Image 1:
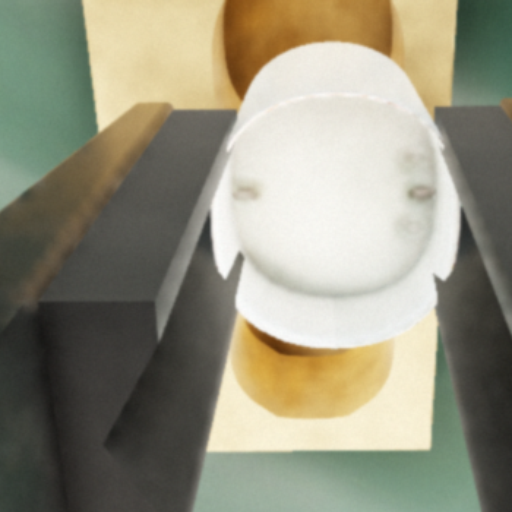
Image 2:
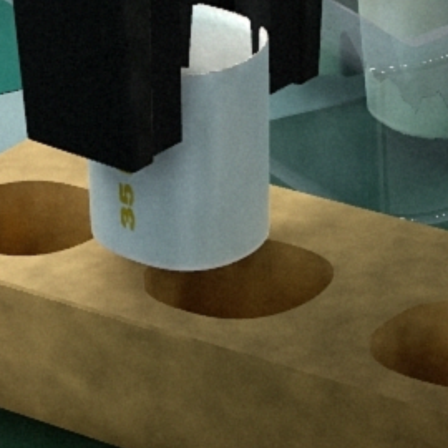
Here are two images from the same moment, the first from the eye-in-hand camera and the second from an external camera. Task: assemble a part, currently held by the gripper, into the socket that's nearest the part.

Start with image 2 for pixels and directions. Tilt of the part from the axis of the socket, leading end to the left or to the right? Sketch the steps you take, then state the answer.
Leading end at [178, 233]
10 mm back along its center line: [176, 178]
If it were straight, that would be at [173, 178]
The difference has a component of 3.3 px to the right
At about 6.12 px/mm, that's 3.3 / 6.12 = 0.5 mm
Its back end leans asin(0.5 / 10) = 3° that way, so its leading end points to the left
Answer: Left
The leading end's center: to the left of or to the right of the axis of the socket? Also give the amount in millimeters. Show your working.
Leading end at [178, 233], socket at [236, 276]
Gap along the axis ≈ 7.0 mm
Pushed straight in, it lands at [181, 271]
Its miss has a component of 53.8 px to the left
Scale that way ≈ 6.07 px/mm
Offset = 53.8 / 6.07 = 8.9 mm
Answer: Left, 8.9 mm
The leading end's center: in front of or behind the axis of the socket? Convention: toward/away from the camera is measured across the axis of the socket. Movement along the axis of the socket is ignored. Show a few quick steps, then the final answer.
Image 2: leading end at [178, 233], socket at [236, 276]
Image 1: leading end at [330, 147], socket at [308, 72]
Let g be the gap along the axis, d the offset away from image 2's camera, and s the offset to the right in image 2
s ≈ -8.9 mm
In image 2 it looks 7.9 mm out along the axis: 0.9 g + 0.44 d = 7.9
In image 1 it looks 3.1 mm across the axis (right is positive): -0.75 d - 0.66 s = 3.1
Solving: g = 7.0 mm, d = 3.7 mm
Answer: Behind
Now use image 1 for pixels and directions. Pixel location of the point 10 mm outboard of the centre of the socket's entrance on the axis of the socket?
[308, 90]
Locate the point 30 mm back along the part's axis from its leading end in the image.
[334, 215]
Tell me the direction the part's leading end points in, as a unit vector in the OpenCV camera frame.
[0.02, -0.41, 0.91]
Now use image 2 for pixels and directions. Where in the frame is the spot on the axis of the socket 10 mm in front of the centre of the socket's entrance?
[231, 221]
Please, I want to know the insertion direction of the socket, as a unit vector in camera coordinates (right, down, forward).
[0.11, 0.91, 0.40]
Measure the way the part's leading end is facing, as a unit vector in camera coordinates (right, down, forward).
[0.05, 0.90, 0.44]
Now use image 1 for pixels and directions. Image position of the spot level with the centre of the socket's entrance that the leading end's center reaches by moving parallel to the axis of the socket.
[329, 131]
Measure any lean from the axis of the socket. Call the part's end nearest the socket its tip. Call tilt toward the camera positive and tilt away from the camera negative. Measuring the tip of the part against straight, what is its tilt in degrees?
-4°
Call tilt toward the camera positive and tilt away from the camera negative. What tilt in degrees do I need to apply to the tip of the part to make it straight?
+4°
